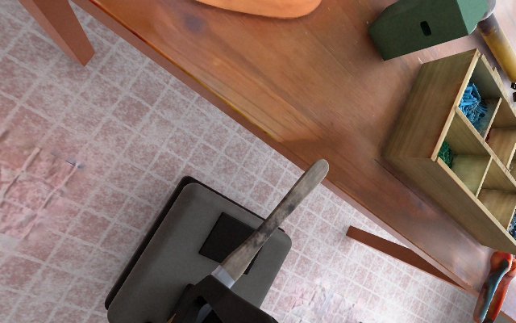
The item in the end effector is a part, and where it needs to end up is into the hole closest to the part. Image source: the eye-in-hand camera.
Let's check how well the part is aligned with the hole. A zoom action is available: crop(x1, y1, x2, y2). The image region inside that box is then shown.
crop(210, 10, 480, 280)
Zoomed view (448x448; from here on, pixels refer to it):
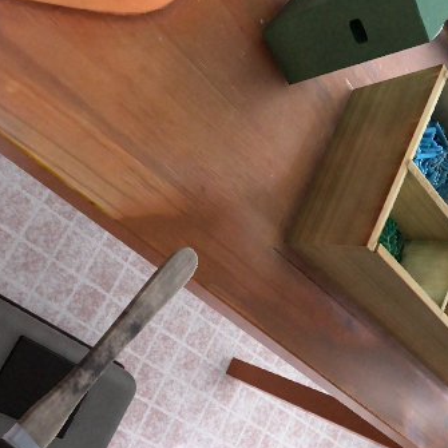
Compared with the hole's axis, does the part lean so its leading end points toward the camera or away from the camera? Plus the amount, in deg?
away, 14.3°
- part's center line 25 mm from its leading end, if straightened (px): (159, 294)
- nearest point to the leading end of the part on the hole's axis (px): (181, 251)
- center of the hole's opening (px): (358, 31)
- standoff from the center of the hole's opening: 174.5 mm
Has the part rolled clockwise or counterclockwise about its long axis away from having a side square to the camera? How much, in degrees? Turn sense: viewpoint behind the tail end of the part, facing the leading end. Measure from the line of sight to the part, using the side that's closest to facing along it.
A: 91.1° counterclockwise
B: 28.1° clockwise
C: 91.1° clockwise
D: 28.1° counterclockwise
B
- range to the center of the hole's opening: 31.1 cm
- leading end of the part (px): (192, 252)
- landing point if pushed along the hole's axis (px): (372, 25)
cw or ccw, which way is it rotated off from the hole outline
ccw
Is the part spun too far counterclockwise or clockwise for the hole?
Counterclockwise
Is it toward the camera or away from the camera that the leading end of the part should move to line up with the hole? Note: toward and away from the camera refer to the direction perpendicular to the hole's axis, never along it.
away
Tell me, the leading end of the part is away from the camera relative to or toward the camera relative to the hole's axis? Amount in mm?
toward, 6.4 mm
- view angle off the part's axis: 51.9°
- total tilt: 14.5°
